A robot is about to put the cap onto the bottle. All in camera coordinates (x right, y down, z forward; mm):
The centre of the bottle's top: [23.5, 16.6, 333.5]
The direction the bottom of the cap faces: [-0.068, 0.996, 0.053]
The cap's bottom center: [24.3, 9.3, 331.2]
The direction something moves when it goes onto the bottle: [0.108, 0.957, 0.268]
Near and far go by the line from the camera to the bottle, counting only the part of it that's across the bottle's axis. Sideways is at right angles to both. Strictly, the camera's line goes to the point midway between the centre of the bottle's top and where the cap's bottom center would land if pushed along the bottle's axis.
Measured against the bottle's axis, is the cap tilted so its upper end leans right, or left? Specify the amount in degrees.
Right, 9 degrees

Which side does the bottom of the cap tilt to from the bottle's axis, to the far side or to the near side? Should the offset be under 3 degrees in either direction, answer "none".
Near side

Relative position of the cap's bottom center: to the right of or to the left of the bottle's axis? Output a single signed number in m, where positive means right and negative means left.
0.0016
